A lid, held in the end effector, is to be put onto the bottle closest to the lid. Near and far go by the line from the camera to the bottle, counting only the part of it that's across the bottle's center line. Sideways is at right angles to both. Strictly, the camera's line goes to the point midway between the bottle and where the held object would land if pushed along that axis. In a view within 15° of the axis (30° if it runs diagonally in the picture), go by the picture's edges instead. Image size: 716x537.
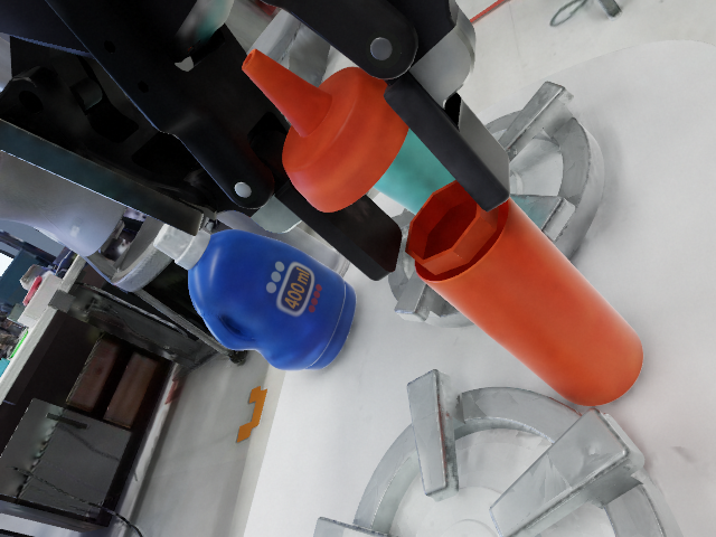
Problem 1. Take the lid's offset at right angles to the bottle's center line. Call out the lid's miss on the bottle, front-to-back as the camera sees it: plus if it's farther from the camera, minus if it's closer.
-5 mm

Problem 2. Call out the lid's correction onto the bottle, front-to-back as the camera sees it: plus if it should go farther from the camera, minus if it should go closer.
+5 mm

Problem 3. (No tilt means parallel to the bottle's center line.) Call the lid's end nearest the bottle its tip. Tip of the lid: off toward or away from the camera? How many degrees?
Away, 7°

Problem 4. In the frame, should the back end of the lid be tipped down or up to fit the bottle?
up

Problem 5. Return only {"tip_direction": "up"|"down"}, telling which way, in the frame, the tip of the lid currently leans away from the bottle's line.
{"tip_direction": "up"}

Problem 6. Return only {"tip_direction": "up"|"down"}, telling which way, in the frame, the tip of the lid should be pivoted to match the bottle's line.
{"tip_direction": "down"}
